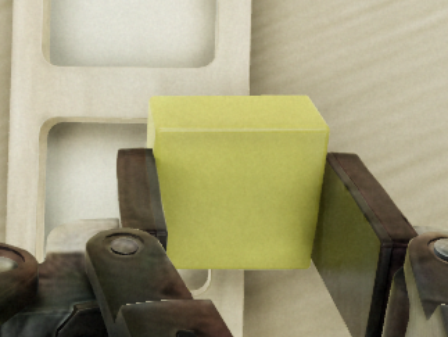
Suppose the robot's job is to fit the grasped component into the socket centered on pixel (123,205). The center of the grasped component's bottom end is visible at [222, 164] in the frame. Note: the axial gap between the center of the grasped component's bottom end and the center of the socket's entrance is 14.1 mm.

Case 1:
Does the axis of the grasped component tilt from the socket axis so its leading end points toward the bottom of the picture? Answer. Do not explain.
no
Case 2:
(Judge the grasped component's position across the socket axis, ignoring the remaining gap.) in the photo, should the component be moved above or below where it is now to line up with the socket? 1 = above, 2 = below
2
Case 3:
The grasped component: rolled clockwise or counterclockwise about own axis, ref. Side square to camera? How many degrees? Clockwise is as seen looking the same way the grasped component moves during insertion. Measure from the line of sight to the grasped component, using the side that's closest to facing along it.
clockwise, 21.8°
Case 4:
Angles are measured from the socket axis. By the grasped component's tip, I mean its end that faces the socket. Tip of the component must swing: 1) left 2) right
2
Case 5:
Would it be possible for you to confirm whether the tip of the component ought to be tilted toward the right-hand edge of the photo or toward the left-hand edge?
It ought to be tilted toward the right-hand edge.
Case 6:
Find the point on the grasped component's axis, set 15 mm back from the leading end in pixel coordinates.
[235, 198]
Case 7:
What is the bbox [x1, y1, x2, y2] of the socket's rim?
[33, 116, 215, 297]
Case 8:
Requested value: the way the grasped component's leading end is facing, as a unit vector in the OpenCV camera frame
[0.03, -0.44, 0.90]
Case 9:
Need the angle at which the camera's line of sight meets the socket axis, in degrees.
2.9°
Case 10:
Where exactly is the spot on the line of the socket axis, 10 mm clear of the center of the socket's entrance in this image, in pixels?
[121, 205]
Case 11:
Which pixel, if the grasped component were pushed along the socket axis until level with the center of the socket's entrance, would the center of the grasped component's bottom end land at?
[218, 166]
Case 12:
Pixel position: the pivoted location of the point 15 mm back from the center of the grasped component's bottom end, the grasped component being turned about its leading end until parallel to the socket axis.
[227, 160]
